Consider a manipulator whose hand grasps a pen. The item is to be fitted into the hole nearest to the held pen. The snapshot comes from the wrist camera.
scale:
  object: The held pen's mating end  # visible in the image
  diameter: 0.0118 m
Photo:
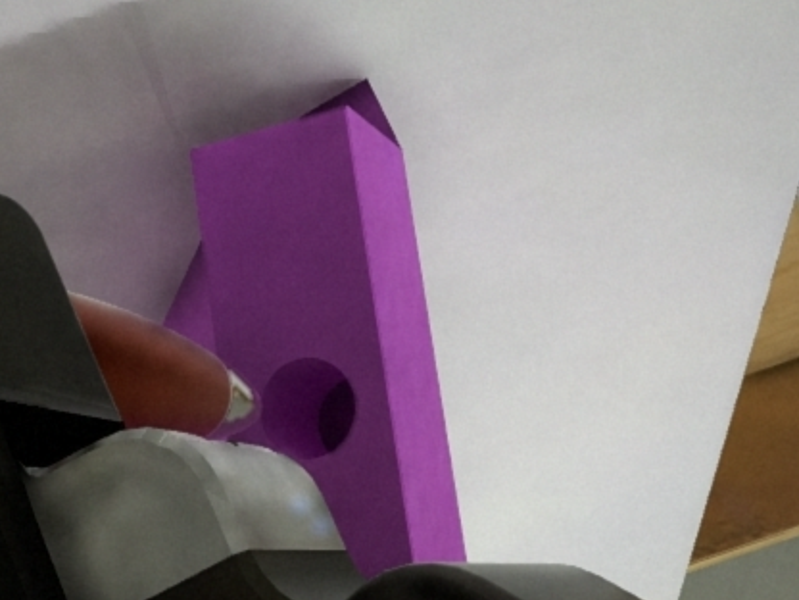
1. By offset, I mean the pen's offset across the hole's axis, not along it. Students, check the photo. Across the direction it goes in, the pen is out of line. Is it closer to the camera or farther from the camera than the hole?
Closer

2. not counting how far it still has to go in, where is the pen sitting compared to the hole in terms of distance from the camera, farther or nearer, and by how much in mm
nearer, 5.6 mm

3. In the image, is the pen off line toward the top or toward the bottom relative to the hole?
Toward the bottom
